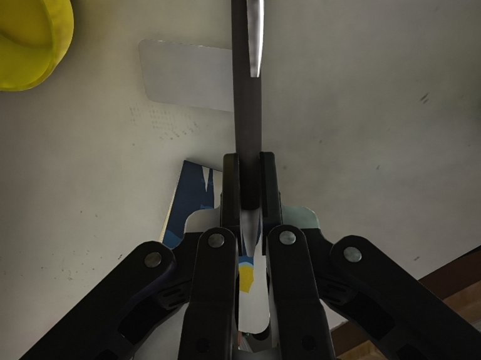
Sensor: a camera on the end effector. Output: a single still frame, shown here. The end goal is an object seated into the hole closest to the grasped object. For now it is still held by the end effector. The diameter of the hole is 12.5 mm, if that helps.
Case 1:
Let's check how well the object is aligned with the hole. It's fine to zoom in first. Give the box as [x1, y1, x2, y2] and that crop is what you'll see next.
[150, 120, 390, 360]
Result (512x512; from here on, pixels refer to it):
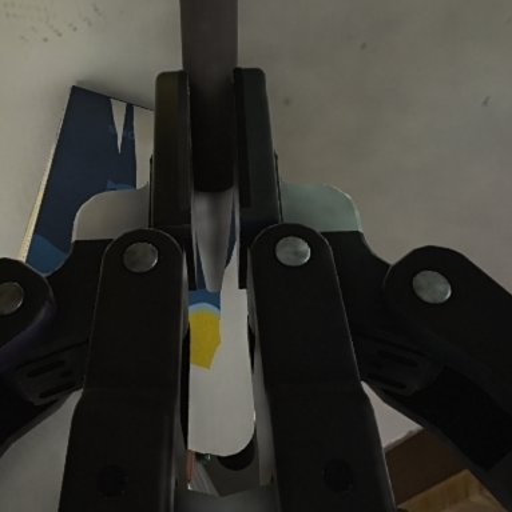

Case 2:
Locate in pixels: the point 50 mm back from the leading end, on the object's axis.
(207,63)

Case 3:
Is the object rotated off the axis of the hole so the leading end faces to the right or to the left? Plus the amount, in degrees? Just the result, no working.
right, 3 degrees

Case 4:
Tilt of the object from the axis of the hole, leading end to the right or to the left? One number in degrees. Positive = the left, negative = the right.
-3

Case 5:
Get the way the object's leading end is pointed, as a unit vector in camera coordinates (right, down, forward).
[0.03, 0.95, 0.30]

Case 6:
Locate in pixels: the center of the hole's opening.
(235,449)

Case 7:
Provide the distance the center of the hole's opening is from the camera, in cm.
22.4 cm

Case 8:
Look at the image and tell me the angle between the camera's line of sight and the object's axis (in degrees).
58 degrees

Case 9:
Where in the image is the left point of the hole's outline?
(214,447)

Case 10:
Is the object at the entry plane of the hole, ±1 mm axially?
no

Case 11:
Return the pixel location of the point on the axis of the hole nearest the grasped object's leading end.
(246,276)

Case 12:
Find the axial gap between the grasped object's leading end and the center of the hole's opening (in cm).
8.9 cm

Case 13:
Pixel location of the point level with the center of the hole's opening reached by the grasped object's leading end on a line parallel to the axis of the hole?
(212,460)

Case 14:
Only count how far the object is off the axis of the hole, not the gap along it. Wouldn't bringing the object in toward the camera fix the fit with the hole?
No

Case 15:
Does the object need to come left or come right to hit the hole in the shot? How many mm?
Right, 7 mm

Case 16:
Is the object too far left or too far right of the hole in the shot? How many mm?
Left, 7 mm

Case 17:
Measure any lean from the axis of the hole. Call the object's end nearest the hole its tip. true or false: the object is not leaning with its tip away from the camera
true

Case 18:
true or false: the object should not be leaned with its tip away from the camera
false

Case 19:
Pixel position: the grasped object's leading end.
(214,289)
